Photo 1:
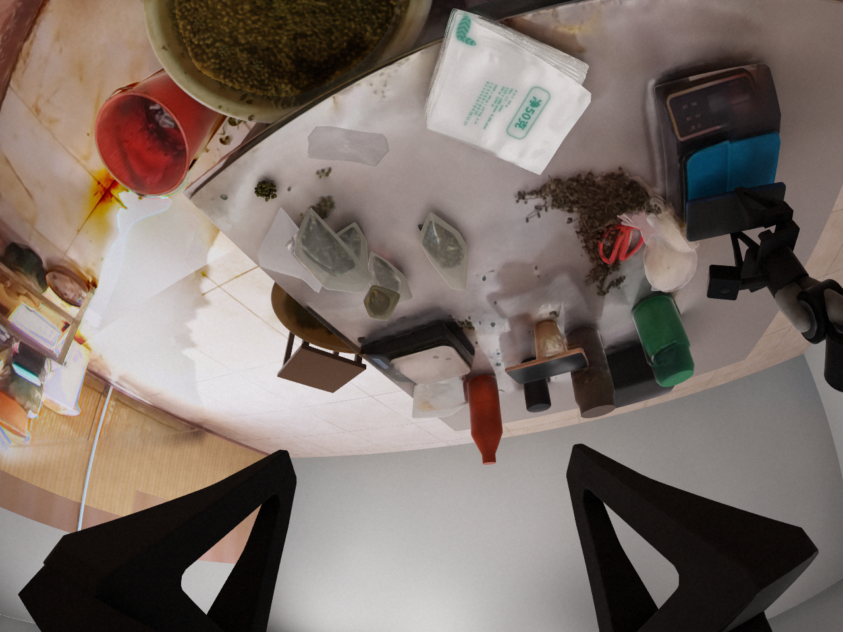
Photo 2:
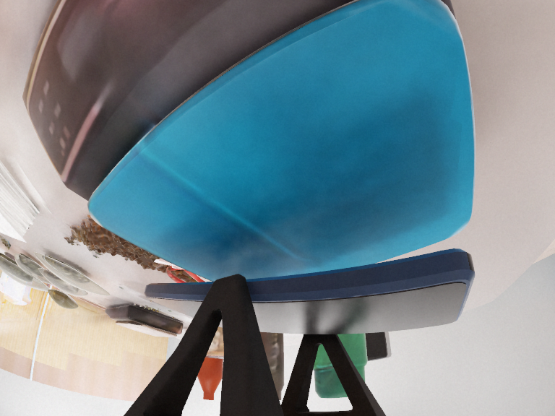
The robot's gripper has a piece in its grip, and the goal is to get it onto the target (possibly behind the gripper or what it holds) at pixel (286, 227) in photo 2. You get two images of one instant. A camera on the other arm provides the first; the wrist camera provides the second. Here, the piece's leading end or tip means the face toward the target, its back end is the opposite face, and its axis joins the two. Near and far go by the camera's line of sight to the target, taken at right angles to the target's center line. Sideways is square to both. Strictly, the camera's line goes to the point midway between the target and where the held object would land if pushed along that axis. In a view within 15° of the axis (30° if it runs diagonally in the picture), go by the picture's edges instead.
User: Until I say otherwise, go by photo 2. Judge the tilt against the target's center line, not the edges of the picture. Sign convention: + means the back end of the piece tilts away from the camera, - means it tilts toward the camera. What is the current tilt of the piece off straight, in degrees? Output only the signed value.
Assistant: +2
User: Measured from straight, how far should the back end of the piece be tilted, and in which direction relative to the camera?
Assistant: 2°, toward the camera
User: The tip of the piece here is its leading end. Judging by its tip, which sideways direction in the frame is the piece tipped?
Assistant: Right
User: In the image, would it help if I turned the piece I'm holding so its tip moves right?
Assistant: No
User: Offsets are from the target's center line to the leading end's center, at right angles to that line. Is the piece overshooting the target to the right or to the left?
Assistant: left
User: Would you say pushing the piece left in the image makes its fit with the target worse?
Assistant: Yes
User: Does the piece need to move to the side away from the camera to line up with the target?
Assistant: No
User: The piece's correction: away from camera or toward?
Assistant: Toward the camera.
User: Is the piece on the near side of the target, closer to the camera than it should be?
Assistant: No
